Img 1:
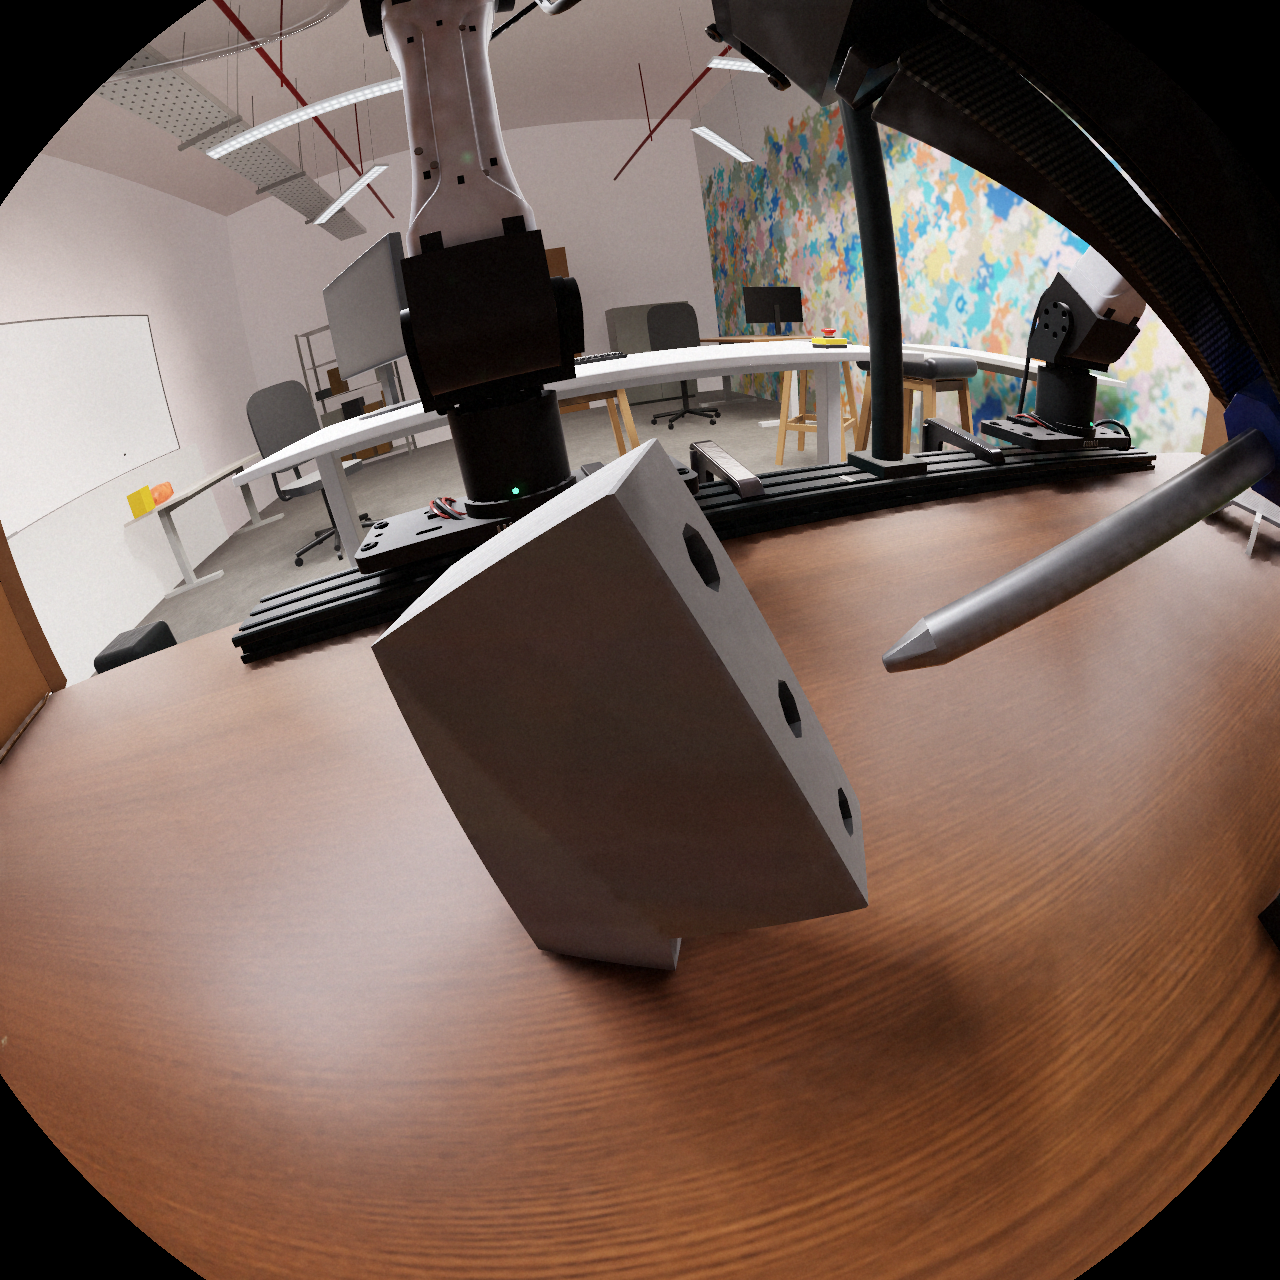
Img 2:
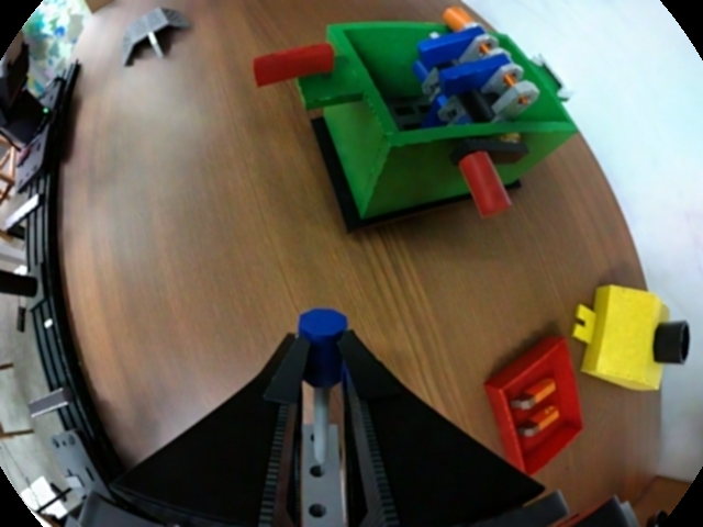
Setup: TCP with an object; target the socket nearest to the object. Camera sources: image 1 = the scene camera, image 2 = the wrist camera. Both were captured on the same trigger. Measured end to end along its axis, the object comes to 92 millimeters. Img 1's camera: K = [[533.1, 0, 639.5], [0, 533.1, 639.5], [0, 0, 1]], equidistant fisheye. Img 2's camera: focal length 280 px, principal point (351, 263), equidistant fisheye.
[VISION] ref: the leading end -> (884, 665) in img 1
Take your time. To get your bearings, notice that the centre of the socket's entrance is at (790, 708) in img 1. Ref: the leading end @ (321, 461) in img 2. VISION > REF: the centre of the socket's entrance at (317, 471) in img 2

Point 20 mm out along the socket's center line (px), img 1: (918, 662)
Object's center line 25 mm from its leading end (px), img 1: (1046, 582)
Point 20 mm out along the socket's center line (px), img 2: (316, 452)
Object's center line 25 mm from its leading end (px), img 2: (321, 437)
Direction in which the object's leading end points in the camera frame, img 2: [-0.07, 0.94, 0.35]
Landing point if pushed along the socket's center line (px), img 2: (321, 476)
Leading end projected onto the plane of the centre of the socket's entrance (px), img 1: (781, 702)
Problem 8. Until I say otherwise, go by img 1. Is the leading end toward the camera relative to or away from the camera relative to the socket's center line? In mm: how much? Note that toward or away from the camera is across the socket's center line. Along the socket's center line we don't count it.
4.1 mm toward
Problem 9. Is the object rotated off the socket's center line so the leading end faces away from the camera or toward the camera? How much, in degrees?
4 degrees away
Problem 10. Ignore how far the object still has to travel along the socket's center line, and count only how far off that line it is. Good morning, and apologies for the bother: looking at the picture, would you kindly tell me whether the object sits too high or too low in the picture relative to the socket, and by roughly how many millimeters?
Too high, by 1.2 mm
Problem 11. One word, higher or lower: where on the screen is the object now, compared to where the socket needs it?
higher
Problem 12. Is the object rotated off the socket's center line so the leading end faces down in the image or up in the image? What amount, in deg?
5 degrees down
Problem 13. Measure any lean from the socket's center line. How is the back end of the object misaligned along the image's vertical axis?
Tilted up
